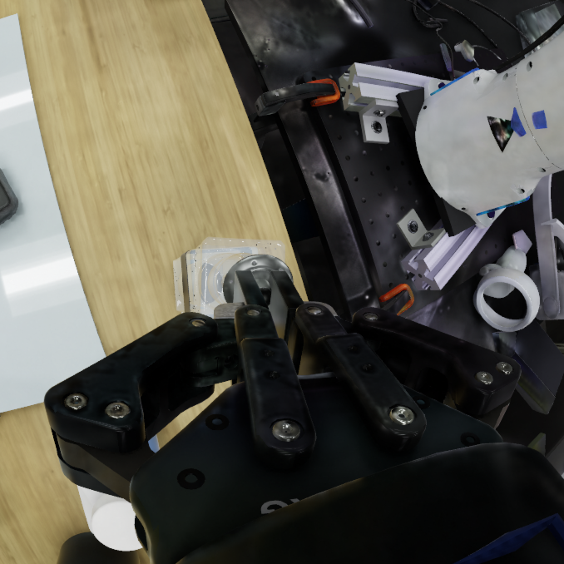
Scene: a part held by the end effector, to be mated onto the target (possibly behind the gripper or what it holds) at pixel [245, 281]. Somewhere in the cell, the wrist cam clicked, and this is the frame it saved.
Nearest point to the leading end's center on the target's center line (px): [266, 280]
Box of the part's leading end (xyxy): [222, 253, 292, 316]
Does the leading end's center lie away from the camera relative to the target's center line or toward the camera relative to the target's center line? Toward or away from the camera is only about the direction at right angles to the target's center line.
Toward
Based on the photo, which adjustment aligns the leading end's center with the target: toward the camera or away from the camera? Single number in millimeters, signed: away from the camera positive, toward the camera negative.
3.7
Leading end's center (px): [258, 286]
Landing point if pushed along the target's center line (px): [238, 286]
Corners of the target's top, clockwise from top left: [203, 236], [286, 240], [284, 324], [200, 324]
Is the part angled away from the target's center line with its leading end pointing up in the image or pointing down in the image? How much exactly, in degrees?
Up, 29 deg
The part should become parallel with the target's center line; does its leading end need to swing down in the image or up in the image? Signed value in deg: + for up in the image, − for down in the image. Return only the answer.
-29
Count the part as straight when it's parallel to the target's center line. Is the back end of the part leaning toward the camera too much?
Yes
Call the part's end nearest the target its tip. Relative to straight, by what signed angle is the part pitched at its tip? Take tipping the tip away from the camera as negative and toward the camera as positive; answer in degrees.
-8°
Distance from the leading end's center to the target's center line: 4.5 mm
